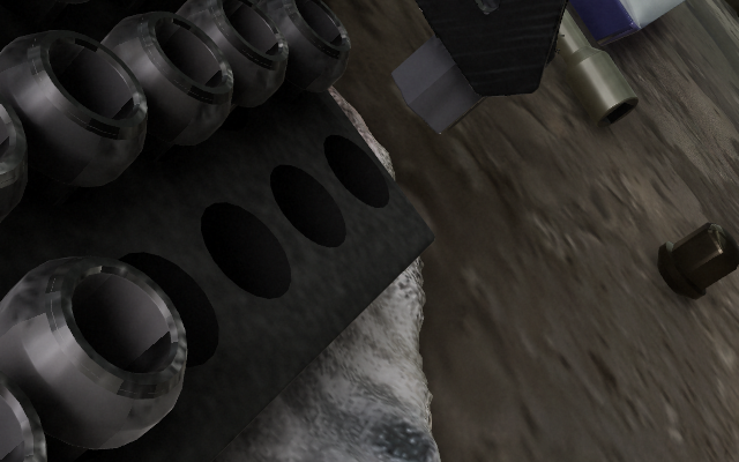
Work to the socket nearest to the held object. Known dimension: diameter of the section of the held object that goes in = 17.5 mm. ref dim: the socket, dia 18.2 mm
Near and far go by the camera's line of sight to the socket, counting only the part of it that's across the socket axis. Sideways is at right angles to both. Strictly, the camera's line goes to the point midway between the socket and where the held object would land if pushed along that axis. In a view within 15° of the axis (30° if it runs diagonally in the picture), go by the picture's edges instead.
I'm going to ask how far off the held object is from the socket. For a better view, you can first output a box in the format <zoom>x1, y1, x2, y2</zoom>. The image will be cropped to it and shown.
<zoom>230, 60, 450, 280</zoom>
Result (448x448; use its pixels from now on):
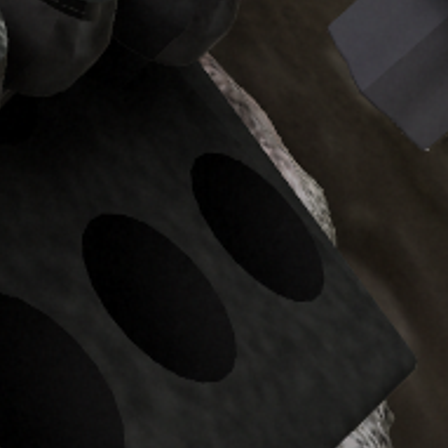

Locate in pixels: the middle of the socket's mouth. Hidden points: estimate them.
(258, 227)

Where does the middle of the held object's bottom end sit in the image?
(386, 87)

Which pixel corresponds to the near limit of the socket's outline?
(226, 254)

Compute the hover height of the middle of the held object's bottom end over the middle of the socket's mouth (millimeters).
19 mm

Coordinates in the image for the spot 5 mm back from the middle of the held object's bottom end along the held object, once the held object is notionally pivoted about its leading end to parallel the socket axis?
(423, 55)

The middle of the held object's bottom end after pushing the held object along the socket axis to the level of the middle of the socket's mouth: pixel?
(253, 201)

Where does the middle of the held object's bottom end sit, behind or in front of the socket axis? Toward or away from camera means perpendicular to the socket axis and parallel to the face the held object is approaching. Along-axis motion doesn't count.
behind

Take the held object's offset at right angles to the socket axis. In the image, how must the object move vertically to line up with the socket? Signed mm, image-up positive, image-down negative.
-2 mm

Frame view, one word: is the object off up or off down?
up

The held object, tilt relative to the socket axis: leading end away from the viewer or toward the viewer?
toward

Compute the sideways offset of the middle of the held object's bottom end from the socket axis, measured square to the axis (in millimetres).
4 mm
